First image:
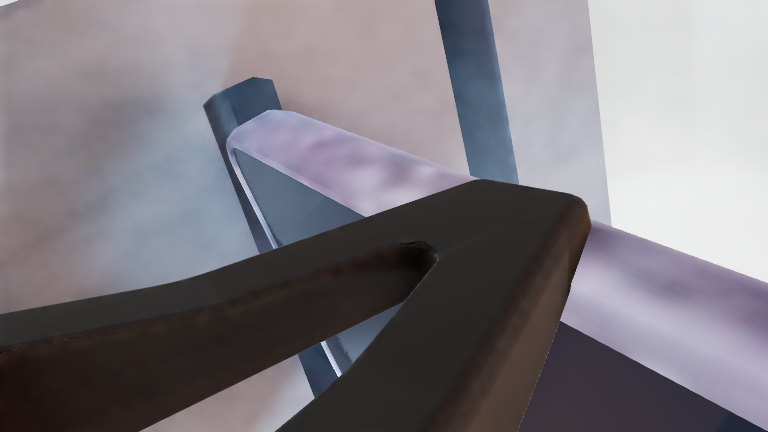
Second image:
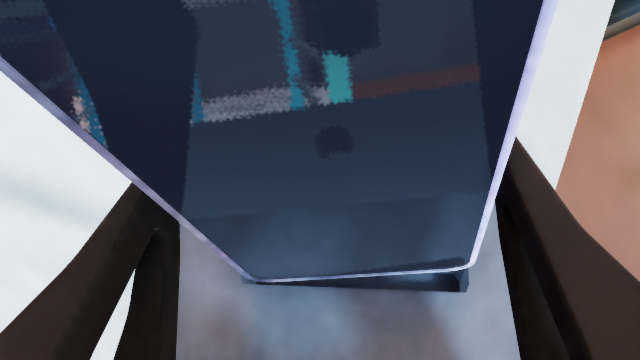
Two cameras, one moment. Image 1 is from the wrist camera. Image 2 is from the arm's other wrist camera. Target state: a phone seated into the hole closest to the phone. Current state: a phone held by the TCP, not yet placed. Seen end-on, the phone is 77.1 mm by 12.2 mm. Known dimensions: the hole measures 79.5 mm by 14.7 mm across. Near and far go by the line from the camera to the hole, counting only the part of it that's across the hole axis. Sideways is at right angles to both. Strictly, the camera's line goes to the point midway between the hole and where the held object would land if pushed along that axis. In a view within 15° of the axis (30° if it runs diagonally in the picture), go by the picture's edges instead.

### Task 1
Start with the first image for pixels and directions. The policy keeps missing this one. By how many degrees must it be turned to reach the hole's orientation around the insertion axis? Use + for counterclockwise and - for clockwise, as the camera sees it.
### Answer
-4.9°
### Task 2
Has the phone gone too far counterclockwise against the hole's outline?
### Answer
Yes
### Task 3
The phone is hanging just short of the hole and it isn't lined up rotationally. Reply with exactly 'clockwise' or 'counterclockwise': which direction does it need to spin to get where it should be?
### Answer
clockwise
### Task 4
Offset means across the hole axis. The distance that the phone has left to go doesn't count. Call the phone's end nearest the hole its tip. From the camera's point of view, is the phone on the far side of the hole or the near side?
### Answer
The far side
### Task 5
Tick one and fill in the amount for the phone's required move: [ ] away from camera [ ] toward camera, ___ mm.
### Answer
Toward camera, 2.6 mm
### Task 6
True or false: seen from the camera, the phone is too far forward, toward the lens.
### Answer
False
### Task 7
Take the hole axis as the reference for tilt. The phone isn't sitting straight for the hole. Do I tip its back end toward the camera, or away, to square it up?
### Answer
Away
